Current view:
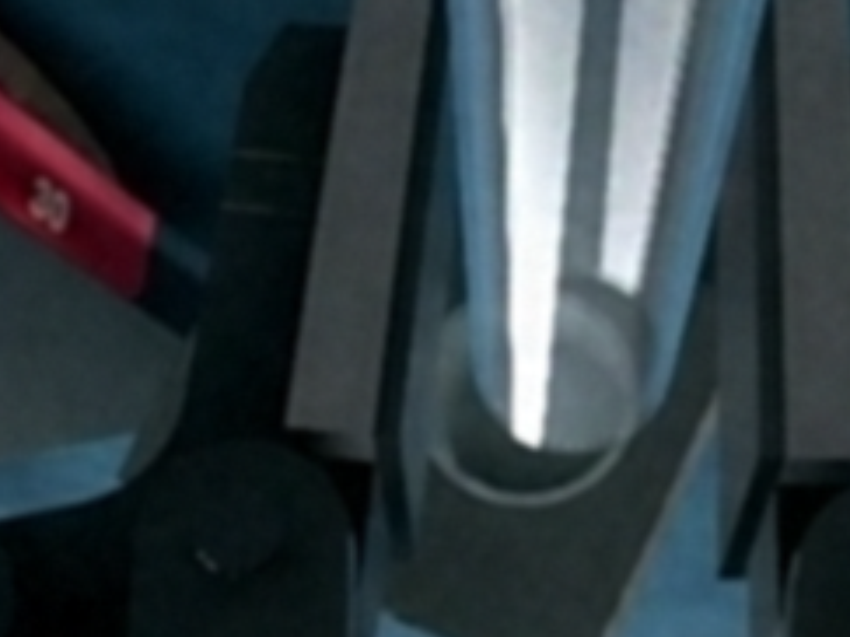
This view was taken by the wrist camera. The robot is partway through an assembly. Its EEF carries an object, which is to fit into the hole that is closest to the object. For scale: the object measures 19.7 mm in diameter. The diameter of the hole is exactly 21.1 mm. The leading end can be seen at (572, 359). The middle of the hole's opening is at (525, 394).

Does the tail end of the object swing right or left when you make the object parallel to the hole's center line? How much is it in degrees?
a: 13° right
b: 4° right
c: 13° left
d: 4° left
d

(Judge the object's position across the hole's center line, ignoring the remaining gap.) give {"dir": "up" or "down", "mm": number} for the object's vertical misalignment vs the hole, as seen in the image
{"dir": "up", "mm": 2.2}

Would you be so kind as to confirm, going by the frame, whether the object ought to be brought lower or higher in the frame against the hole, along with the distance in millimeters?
Lower, 2.2 mm

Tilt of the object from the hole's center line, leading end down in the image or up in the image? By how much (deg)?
down, 7°

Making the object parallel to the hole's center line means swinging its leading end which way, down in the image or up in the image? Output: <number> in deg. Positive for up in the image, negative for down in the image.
7

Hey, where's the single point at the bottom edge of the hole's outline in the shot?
(525, 494)

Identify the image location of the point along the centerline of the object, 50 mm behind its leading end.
(590, 157)

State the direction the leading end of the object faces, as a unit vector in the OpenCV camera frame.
[-0.01, 0.49, 0.87]

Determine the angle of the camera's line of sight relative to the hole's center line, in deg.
10°

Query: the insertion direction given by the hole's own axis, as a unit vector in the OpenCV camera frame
[0.07, 0.38, 0.92]

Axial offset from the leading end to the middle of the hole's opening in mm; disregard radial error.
Hard to tell when looking along the axis: probably 0 to 11 mm. A side view would settle it.
